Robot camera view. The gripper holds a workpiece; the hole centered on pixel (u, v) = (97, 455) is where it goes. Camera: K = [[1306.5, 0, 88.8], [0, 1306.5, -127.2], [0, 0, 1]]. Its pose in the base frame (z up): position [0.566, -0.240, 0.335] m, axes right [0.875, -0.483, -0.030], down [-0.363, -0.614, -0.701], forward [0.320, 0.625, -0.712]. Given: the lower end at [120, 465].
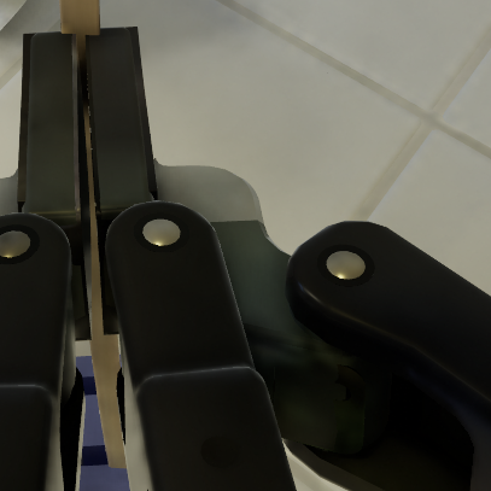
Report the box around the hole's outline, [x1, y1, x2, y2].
[79, 444, 115, 466]

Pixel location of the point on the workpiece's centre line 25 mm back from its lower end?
[116, 422]

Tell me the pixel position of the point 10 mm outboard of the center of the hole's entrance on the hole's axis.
[96, 438]

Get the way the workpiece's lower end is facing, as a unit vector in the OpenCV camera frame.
[0.05, 0.69, 0.72]

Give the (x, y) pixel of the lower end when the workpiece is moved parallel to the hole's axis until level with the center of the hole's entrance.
[120, 475]

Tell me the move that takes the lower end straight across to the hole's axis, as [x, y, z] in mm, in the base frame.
[-2.5, 6.5, 0.0]

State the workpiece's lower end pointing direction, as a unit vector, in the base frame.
[0.02, 0.00, -1.00]

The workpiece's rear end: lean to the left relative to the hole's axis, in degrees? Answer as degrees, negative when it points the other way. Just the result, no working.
1.0

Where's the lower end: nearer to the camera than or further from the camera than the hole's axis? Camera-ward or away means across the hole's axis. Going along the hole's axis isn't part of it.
Nearer

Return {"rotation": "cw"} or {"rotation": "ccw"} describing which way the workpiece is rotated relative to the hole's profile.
{"rotation": "cw"}

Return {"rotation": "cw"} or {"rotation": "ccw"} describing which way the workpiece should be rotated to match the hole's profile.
{"rotation": "ccw"}

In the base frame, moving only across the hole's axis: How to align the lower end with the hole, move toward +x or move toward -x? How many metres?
-x, 0.0025 m

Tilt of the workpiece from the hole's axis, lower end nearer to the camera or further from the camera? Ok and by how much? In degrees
Further, 0.7°
